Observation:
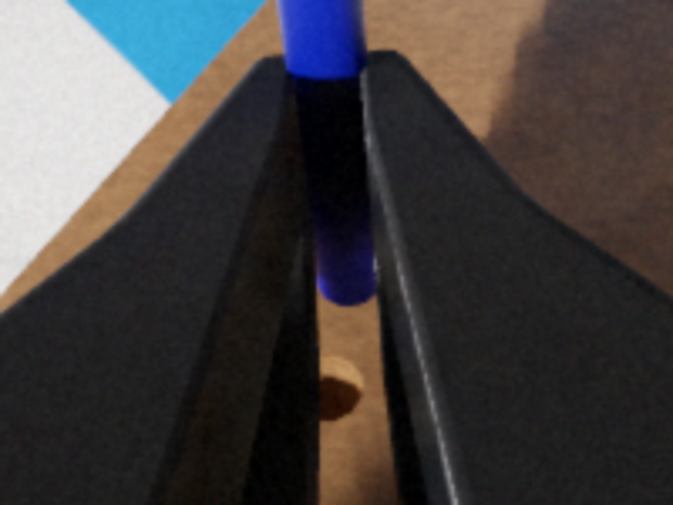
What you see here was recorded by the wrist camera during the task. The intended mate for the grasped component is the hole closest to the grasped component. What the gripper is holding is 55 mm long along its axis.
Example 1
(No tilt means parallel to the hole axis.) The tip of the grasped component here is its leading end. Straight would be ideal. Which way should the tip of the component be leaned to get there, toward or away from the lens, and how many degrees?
Toward the lens, 3°

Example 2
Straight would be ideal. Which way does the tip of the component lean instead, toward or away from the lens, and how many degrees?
Away from the lens, 3°

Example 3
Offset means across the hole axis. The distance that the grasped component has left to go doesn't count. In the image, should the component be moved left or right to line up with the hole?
Left

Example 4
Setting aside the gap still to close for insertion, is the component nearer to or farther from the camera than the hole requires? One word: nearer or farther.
farther
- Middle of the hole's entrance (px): (323, 388)
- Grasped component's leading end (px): (350, 279)
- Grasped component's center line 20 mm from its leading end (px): (333, 127)
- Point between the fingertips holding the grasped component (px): (334, 116)
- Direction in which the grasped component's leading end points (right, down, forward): [0.06, 0.61, 0.79]
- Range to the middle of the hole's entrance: 11.8 cm
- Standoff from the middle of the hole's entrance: 14.4 mm
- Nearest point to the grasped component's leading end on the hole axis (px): (307, 299)
